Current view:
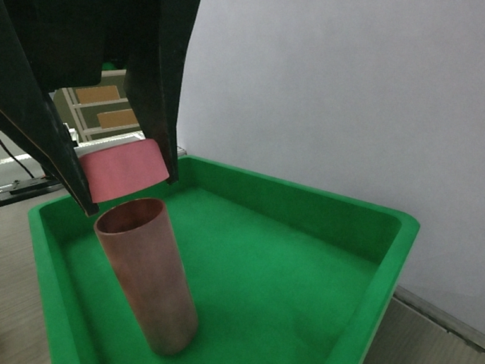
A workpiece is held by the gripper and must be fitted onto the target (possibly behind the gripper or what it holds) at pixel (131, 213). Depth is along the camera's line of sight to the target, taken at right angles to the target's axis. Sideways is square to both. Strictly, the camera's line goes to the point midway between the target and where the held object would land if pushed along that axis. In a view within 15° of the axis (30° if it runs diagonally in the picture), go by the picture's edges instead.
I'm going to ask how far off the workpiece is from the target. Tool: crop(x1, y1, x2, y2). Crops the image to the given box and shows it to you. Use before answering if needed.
crop(40, 100, 210, 270)
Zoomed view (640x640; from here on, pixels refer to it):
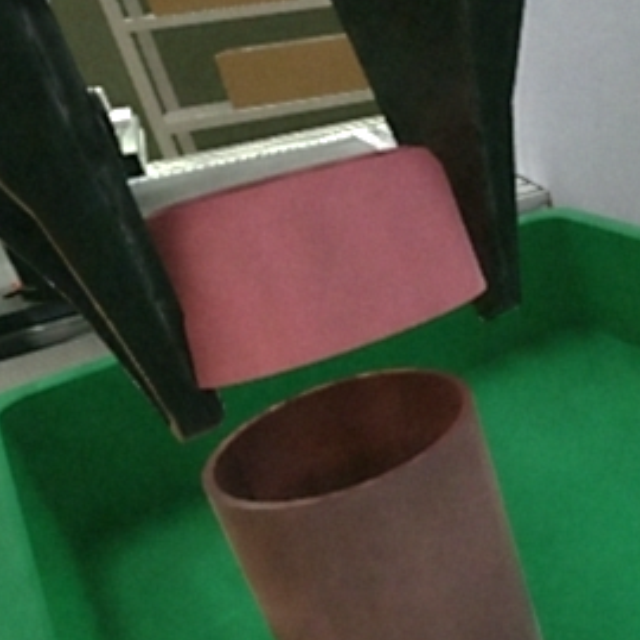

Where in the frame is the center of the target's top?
(344, 429)

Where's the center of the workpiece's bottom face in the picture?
(348, 330)

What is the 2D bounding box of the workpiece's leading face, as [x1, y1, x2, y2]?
[193, 284, 485, 388]

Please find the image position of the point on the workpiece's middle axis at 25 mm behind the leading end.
(286, 179)

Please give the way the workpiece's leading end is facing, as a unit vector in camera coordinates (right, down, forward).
[0.27, 0.94, 0.23]

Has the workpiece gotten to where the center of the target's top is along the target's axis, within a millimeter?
No

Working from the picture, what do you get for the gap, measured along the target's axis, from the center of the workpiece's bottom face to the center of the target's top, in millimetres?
16.0 mm

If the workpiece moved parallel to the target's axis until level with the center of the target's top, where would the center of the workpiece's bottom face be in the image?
(378, 415)

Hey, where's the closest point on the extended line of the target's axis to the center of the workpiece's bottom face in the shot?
(312, 342)

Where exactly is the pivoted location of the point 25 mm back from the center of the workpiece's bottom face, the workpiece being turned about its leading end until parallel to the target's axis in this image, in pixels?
(296, 179)

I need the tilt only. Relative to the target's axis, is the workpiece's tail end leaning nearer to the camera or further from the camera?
Further

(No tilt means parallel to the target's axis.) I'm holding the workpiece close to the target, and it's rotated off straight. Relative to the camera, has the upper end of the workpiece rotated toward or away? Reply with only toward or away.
away

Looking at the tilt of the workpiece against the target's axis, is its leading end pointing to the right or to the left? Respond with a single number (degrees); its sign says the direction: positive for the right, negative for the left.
2.6
